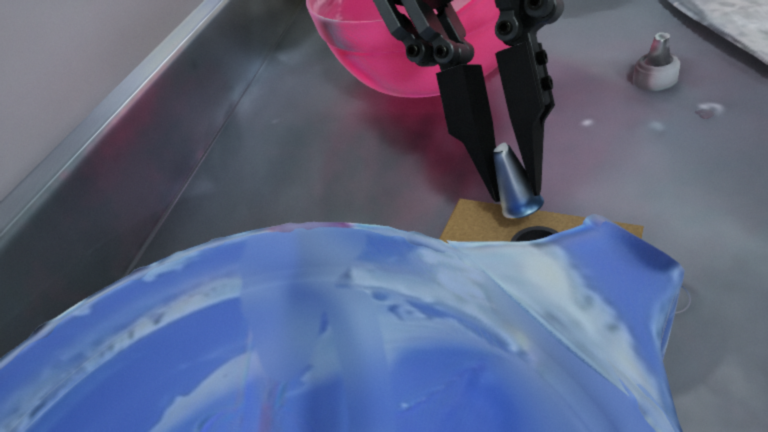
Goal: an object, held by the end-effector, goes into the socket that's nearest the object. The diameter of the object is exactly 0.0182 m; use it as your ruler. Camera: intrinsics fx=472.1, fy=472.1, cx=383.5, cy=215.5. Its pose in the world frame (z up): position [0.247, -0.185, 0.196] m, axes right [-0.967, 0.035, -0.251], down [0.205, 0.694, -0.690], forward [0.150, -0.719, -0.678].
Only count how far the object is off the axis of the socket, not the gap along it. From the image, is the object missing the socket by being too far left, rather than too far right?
Yes
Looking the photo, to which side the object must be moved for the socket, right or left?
Right
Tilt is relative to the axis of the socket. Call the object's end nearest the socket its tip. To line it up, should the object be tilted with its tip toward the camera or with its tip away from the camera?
Tilt it 16° with its tip away from the camera.
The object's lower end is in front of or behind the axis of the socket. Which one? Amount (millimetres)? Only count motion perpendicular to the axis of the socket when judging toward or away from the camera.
behind, 12.3 mm
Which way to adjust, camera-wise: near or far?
Near.
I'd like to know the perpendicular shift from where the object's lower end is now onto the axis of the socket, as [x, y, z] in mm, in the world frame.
[-2.4, 13.1, 0.0]
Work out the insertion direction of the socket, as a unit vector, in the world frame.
[0.00, 0.00, -1.00]
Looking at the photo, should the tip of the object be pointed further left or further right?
It should be pointed further left.
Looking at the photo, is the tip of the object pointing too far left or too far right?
It's pointing too far right.
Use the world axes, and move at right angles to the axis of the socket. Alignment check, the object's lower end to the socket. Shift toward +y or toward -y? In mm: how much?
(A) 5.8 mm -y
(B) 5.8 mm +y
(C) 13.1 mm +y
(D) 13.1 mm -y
C
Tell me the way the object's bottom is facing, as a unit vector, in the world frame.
[-0.18, 0.31, -0.93]
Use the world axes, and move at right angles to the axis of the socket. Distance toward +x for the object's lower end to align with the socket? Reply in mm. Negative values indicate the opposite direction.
-2.4
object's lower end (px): (523,206)
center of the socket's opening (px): (537,246)
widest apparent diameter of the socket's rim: 47 px
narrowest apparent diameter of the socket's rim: 34 px
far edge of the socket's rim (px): (536,229)
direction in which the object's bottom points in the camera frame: [0.42, 0.82, 0.38]
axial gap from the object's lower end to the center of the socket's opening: 12.3 mm
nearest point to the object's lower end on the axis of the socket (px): (536,227)
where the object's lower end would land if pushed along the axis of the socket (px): (524,226)
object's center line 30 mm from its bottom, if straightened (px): (519,152)
